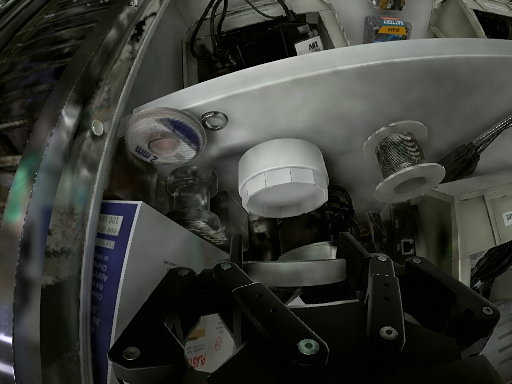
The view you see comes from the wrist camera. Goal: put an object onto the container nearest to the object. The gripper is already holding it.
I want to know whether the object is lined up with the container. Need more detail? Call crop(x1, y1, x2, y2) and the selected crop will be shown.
crop(220, 160, 370, 310)
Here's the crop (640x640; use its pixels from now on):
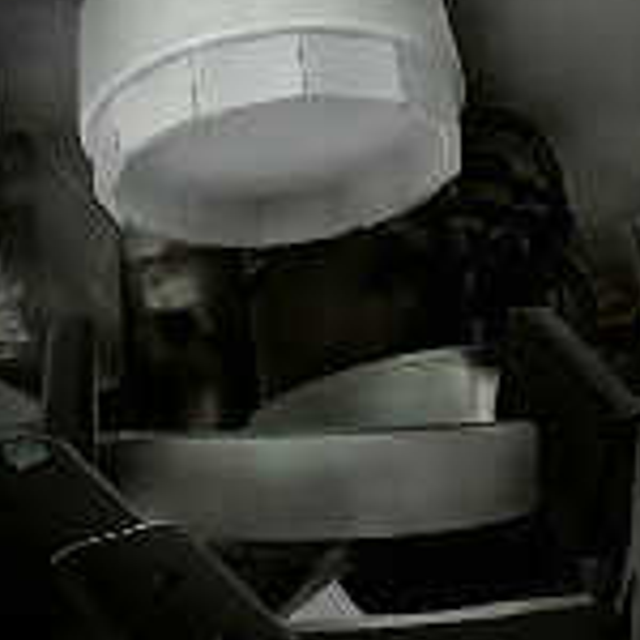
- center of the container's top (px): (282,183)
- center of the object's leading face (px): (311,429)
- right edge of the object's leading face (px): (532,418)
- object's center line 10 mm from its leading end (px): (312,499)
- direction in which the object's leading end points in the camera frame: [-0.01, -0.97, 0.24]
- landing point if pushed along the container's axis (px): (281,182)
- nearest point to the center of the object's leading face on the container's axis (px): (313,430)

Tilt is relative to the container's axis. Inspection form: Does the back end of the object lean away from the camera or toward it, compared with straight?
The back end leans 12° away from the camera.

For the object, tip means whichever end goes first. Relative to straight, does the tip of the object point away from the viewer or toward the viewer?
toward

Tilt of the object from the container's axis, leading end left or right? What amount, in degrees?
5° right

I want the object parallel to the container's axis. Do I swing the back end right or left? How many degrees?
5° right
